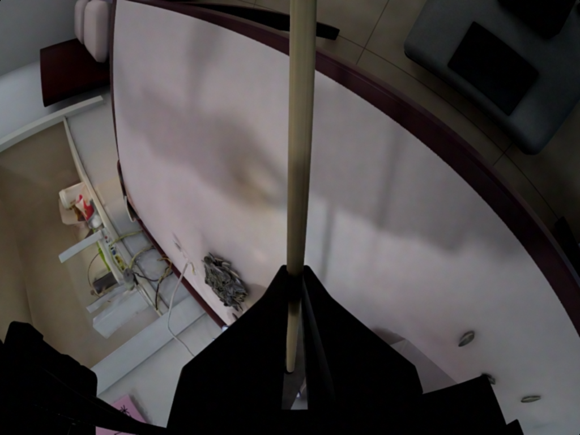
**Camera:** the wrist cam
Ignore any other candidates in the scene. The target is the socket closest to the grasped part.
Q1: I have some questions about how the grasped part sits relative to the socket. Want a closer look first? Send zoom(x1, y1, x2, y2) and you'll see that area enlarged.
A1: zoom(240, 320, 340, 420)
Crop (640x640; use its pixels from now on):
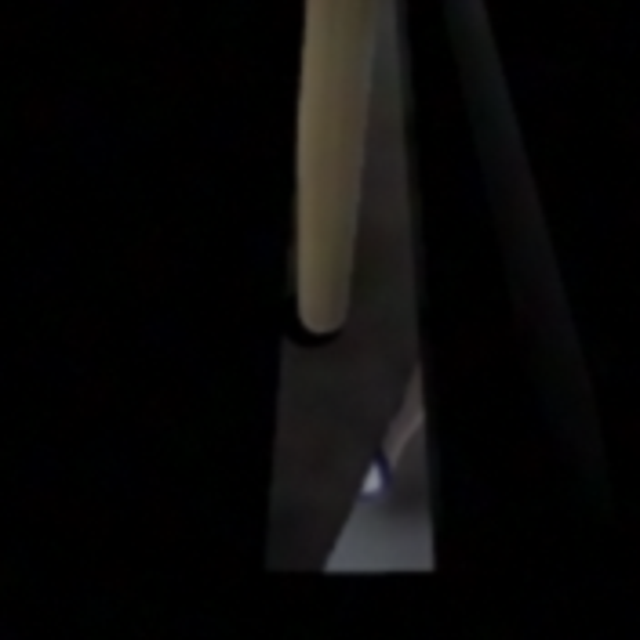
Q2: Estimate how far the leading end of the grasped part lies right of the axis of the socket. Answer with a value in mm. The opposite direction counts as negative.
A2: +1.3
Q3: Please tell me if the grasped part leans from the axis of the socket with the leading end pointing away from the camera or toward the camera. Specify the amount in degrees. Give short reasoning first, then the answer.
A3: If it were straight, the grasped part would be seen about 17° from end-on
It's seen about 22° from end-on
Its rear end leans 22 - 17 = 5° away from the camera, so its leading end points toward the camera
Answer: toward, 5°
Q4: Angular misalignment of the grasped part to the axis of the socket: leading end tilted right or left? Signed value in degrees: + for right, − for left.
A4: +5
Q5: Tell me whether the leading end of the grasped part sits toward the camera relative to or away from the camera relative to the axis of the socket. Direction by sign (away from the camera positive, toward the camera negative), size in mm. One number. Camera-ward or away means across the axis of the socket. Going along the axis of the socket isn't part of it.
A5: -2.9
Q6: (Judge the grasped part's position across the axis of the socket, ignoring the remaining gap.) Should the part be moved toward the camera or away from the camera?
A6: away from the camera
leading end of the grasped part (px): [322, 315]
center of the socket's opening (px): [310, 318]
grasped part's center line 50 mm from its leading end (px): [331, 130]
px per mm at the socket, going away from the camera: 7.0
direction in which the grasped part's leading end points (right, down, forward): [-0.02, 0.84, 0.55]
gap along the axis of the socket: 12.1 mm
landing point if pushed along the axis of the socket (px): [314, 340]
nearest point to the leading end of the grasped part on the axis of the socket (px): [318, 292]
